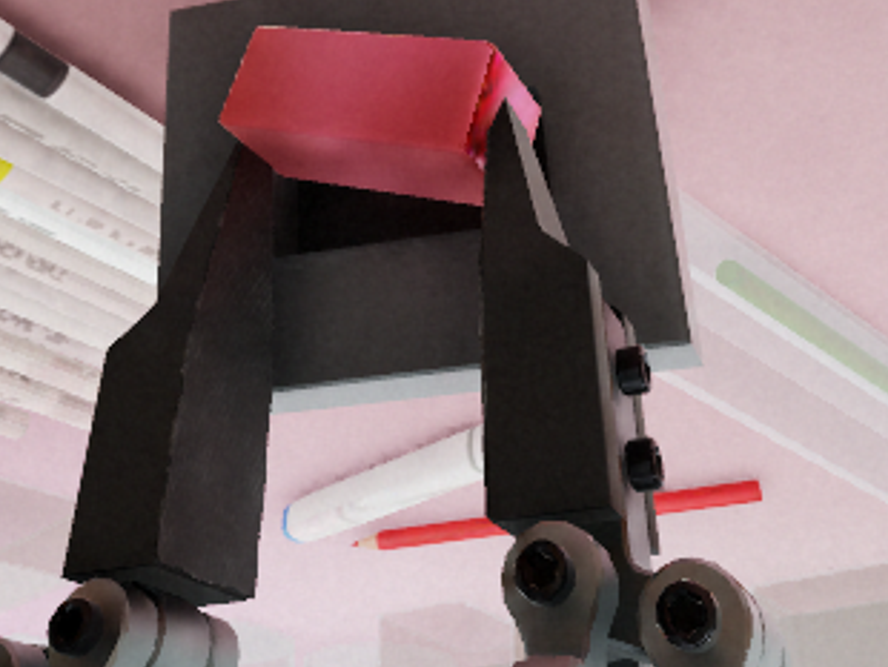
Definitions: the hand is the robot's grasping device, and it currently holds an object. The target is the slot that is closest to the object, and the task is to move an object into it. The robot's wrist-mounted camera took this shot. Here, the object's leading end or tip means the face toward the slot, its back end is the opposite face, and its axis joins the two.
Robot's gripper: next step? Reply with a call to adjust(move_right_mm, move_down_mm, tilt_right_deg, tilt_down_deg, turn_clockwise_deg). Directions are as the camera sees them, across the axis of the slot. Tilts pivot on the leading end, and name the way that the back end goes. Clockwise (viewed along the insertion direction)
adjust(-2.9, 2.0, 7, 8, -19)
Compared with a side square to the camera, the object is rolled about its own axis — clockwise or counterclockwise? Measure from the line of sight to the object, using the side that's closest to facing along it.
counterclockwise
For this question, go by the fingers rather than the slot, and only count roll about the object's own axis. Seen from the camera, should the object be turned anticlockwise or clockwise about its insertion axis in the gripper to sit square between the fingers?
Anticlockwise
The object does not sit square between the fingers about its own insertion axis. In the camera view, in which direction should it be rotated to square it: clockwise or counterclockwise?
Counterclockwise
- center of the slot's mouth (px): (403, 172)
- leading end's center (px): (408, 145)
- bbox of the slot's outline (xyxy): [267, 84, 553, 259]
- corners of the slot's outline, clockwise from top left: (267, 130), (538, 84), (553, 218), (267, 259)
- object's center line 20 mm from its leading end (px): (346, 83)
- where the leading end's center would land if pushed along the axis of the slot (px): (421, 158)
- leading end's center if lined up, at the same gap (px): (389, 159)
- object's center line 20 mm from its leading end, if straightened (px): (362, 100)
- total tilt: 11°
